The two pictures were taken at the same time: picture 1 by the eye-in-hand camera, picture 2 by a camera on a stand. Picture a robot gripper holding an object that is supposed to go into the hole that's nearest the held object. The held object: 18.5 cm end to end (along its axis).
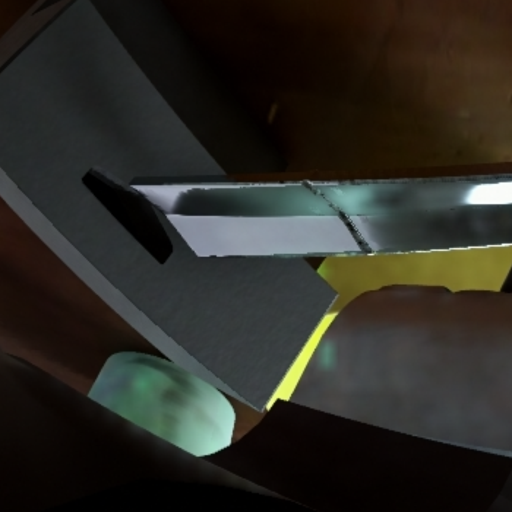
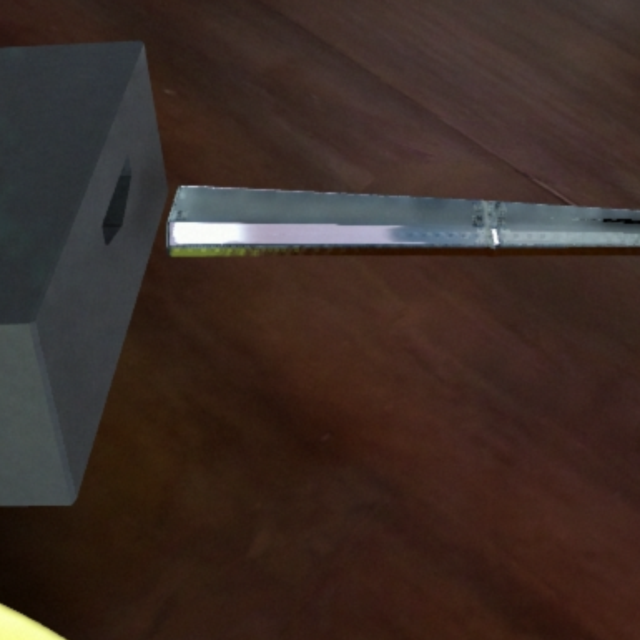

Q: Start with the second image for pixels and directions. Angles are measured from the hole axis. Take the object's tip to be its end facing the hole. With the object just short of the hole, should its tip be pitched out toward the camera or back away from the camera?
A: Back away from the camera
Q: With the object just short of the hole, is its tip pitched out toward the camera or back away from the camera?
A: Out toward the camera
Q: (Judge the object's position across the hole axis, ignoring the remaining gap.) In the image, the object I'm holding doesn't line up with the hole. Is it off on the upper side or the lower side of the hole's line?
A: lower
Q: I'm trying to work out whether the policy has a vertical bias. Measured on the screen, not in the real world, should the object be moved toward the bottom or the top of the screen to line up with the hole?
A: Top
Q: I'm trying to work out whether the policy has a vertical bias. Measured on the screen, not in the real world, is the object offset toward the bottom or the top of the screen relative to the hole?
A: Bottom
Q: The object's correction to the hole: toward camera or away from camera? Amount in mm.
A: Away from camera, 0.9 mm.
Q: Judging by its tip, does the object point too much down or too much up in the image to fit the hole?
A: up
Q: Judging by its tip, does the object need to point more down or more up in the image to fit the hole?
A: down
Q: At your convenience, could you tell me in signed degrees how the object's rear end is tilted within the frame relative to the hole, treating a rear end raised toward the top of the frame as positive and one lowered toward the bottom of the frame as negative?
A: -3°
